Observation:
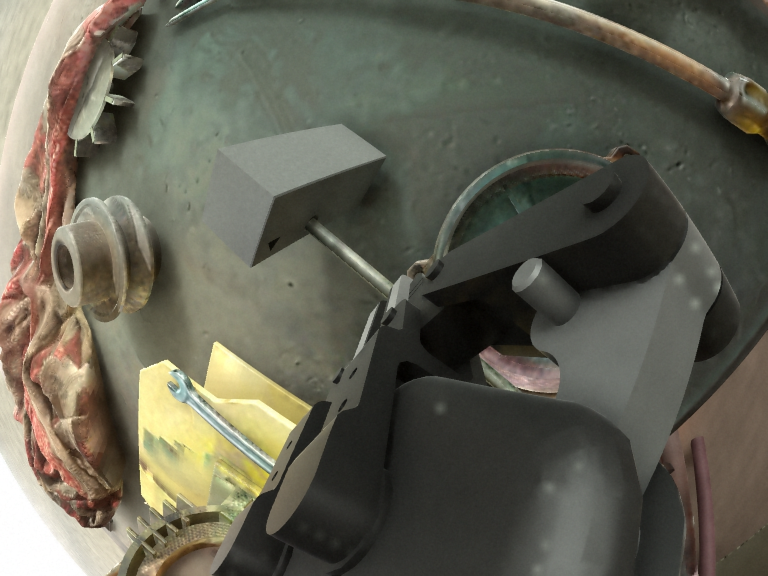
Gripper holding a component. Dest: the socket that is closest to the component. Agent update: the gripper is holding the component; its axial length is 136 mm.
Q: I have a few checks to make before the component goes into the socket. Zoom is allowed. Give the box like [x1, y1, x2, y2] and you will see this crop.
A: [260, 180, 360, 280]
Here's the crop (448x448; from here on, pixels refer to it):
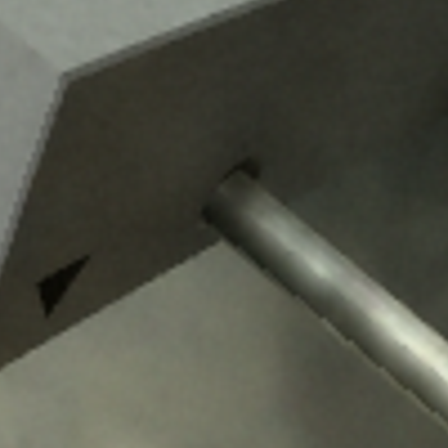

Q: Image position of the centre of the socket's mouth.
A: [231, 191]

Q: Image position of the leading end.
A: [221, 197]

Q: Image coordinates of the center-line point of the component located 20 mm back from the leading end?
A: [391, 339]

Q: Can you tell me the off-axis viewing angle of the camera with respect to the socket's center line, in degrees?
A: 70.6°

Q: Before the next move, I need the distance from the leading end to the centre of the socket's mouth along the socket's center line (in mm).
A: 1 mm

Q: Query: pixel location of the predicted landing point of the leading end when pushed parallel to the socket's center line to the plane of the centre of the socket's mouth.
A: [210, 188]

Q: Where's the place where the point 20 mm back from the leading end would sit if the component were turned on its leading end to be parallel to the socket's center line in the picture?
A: [390, 339]

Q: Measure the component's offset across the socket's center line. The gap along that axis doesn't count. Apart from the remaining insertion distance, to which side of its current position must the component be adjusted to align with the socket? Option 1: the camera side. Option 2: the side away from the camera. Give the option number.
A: 2

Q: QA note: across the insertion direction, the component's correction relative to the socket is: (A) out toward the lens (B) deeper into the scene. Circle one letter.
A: B
